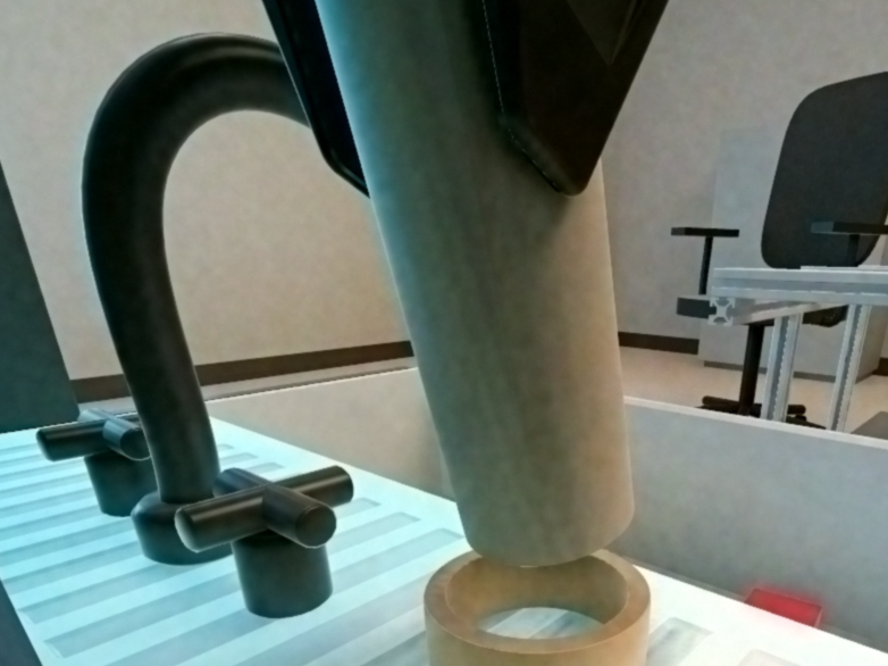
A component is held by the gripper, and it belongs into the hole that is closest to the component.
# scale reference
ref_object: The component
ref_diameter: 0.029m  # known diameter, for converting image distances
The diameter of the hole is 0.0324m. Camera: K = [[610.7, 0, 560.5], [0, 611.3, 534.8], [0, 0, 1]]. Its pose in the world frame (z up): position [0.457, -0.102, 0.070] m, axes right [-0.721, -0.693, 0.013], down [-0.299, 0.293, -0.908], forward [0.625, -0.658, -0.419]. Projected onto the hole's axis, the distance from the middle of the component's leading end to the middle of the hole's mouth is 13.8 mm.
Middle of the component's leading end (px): x=549, y=516
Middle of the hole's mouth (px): x=537, y=586
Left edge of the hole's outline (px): x=446, y=586
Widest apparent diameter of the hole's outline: 183 px
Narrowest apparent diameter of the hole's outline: 91 px
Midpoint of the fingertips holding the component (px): x=447, y=176
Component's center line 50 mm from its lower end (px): x=486, y=182
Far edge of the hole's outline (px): x=538, y=546
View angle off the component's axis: 59°

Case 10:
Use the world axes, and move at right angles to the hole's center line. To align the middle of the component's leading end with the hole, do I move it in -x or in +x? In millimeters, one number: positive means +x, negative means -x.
2

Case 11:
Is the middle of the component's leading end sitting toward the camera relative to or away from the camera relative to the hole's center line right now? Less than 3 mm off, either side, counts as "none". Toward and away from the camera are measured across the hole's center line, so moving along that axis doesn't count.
none

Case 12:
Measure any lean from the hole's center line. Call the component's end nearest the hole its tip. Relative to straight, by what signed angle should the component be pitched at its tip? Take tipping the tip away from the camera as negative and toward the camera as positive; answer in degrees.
+8°

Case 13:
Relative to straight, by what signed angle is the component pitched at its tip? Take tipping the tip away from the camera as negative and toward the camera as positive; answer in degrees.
-8°

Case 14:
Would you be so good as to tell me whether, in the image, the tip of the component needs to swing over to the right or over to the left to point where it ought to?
It needs to swing 9° over to the left.

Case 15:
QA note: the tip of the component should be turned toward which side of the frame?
Left

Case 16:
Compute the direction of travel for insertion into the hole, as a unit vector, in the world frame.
[0.00, 0.00, -1.00]

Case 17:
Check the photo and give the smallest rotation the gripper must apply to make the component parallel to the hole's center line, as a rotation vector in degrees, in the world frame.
[12, -1, 0]

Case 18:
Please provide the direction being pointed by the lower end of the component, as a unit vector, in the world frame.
[-0.01, -0.22, -0.98]
